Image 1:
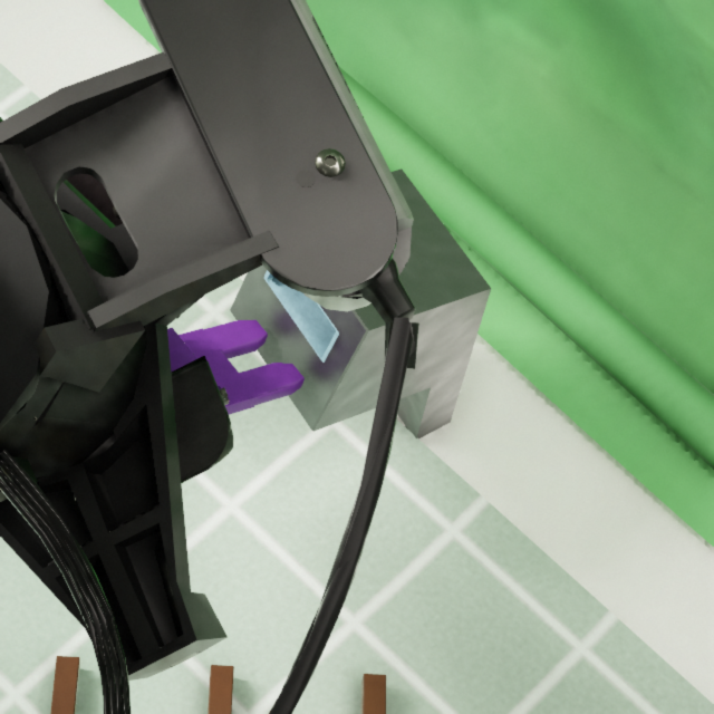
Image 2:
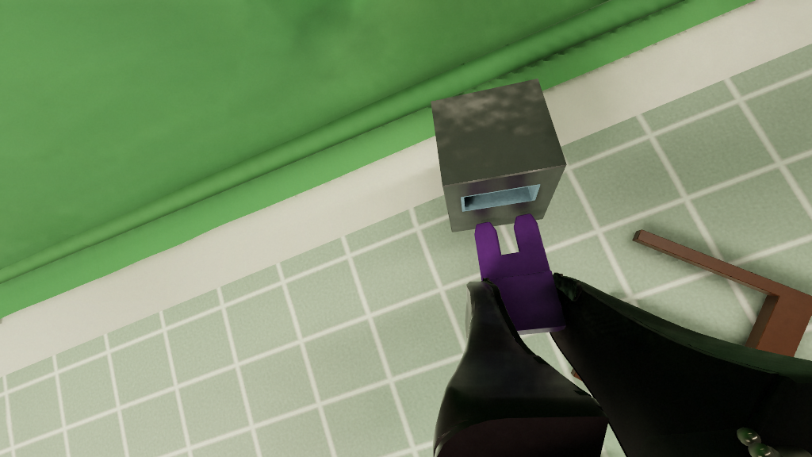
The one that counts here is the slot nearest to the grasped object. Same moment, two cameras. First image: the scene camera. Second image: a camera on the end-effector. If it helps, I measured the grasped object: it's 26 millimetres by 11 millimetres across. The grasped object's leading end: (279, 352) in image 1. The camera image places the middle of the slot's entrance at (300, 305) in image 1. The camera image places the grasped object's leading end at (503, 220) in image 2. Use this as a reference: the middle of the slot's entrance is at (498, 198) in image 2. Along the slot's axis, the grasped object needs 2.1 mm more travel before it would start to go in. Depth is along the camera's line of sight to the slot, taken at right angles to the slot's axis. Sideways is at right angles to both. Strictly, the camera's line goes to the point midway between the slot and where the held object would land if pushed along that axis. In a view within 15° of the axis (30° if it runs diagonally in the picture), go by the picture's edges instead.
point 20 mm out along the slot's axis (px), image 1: (236, 326)

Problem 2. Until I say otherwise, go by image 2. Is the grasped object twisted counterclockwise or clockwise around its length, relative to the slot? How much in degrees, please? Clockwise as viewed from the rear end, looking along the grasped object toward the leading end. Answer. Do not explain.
8° counterclockwise

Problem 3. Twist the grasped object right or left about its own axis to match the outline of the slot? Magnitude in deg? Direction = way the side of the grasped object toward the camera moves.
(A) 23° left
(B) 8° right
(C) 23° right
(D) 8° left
B

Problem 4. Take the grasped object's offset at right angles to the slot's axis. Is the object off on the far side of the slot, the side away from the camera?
Yes

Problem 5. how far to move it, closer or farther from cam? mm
closer, 16.7 mm

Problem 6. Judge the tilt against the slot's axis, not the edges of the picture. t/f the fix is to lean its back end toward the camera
false

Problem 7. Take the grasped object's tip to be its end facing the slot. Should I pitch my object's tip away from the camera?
No.
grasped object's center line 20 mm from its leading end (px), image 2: (512, 263)
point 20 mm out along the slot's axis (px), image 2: (509, 246)
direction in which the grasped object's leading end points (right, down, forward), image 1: [0.76, -0.23, 0.61]
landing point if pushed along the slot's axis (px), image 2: (502, 215)
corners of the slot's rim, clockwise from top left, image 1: (280, 251), (336, 330), (321, 358), (266, 280)

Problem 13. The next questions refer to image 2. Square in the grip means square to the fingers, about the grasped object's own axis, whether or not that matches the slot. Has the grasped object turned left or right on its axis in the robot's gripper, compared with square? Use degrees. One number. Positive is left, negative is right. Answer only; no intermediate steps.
21
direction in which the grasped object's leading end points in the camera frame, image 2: [-0.04, -0.88, 0.46]
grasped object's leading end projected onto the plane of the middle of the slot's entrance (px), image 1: (285, 350)

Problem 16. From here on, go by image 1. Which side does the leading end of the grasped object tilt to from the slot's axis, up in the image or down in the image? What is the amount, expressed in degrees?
2° down

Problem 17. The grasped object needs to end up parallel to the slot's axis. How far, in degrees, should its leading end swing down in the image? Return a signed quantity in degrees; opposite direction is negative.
-2

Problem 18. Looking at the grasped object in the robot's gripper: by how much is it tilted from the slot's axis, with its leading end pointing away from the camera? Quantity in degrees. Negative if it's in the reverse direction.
3

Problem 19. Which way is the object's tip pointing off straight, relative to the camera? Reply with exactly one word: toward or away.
away
